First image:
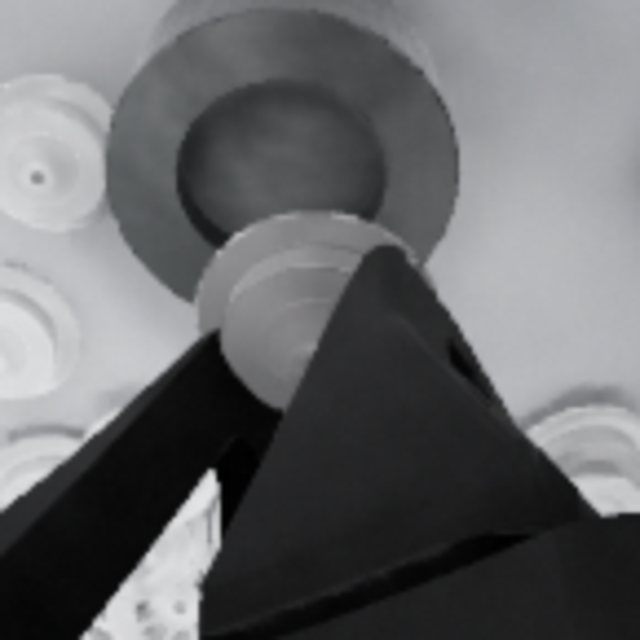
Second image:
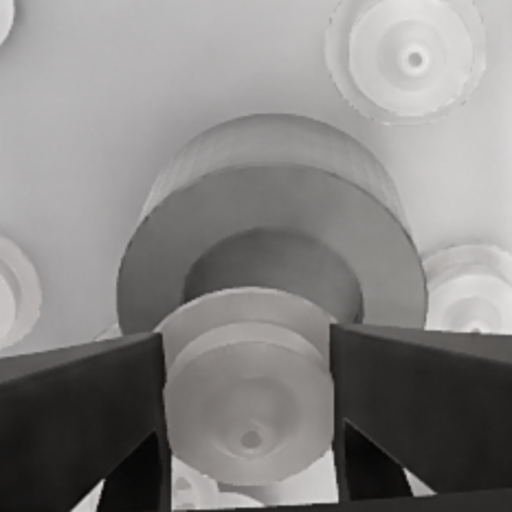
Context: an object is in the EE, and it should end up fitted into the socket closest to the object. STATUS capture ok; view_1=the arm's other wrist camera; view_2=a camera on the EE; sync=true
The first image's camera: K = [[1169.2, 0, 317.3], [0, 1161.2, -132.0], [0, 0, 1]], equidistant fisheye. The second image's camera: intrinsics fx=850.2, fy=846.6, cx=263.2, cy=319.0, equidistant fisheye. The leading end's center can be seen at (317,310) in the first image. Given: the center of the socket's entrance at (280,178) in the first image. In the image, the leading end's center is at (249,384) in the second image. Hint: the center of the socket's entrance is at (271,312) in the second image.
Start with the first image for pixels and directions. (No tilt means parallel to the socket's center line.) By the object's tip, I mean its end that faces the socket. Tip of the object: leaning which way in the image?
Right

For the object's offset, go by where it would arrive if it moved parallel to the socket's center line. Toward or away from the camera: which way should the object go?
Toward the camera

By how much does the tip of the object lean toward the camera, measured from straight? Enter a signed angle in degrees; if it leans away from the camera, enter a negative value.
2.3°

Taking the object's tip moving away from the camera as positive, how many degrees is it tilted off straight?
-2.3°
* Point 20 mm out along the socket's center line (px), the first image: (277,242)
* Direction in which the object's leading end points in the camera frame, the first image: [0.04, -0.19, 0.98]
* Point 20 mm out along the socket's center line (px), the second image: (268,381)
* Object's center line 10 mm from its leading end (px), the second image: (250,431)
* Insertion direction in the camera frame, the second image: [0.03, -0.48, 0.87]
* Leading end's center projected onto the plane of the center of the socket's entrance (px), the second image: (257,278)
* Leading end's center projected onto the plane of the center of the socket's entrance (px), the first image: (316,204)
